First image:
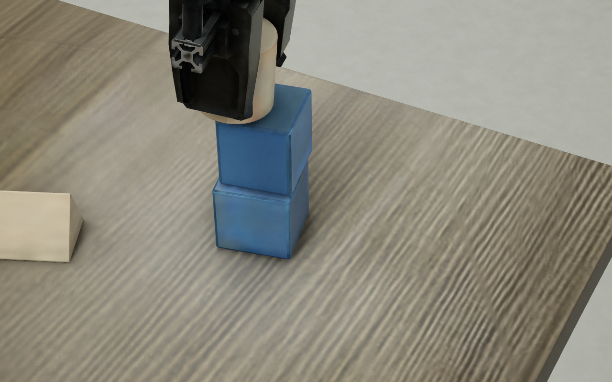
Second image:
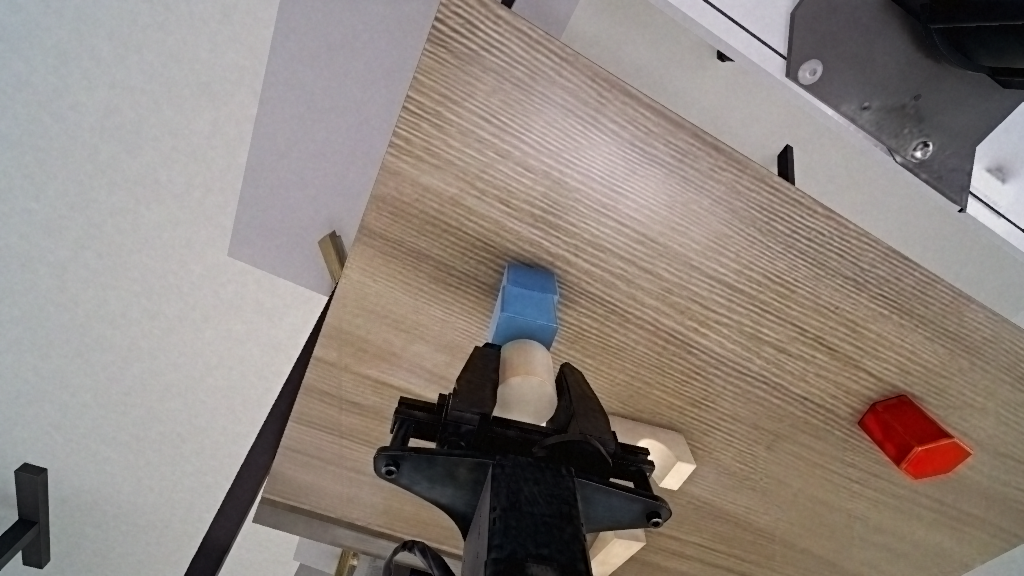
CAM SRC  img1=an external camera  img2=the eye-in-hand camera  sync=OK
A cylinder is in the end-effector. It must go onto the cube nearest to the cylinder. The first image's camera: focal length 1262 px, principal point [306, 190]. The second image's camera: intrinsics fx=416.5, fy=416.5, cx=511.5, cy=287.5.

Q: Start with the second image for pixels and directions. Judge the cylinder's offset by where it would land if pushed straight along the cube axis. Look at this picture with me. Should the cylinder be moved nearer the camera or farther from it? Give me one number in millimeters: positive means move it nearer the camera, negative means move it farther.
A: +10.9 mm
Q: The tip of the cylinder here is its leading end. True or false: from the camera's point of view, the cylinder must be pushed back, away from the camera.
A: False
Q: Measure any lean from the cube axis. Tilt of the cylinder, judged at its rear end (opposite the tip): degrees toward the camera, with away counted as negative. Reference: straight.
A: 4°
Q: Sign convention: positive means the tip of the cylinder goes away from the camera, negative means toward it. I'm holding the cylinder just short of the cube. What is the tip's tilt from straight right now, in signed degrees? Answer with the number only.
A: 4
